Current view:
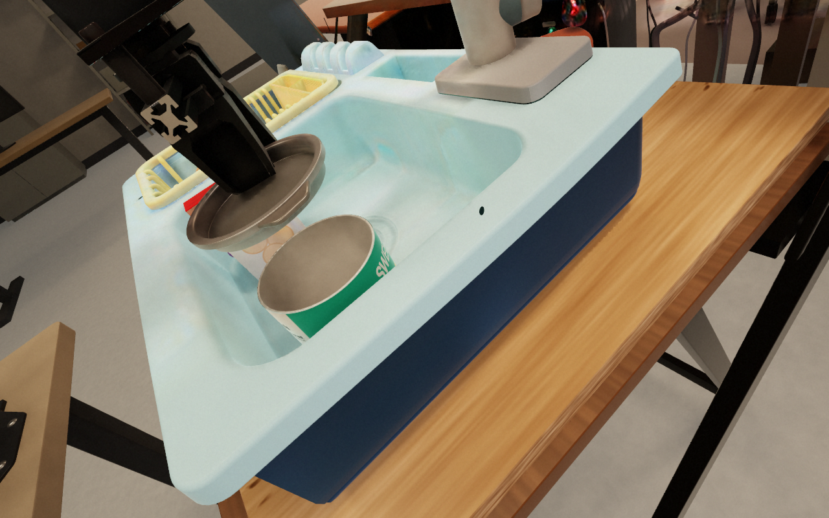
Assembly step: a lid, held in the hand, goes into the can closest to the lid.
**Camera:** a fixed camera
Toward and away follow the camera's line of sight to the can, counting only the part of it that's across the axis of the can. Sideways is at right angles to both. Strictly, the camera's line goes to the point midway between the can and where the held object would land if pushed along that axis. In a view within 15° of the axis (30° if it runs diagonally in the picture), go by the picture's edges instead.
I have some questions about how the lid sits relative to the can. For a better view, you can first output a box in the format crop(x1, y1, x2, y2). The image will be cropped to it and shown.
crop(140, 70, 440, 370)
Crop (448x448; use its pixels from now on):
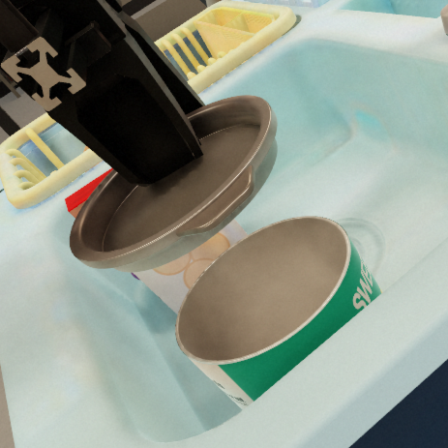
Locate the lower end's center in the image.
(191, 195)
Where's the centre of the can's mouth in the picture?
(260, 282)
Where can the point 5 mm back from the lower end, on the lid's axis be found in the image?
(178, 181)
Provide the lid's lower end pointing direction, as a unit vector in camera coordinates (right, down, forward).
[0.42, 0.63, 0.65]
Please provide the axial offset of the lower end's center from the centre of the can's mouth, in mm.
34.6
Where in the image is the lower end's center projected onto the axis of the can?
(191, 195)
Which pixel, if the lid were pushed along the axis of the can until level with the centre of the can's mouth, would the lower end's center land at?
(260, 281)
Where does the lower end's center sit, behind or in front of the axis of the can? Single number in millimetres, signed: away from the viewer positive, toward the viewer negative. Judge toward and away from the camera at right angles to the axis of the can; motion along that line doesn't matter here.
0.4
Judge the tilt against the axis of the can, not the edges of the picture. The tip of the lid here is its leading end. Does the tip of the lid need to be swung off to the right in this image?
No.
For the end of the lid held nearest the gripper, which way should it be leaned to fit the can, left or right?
right
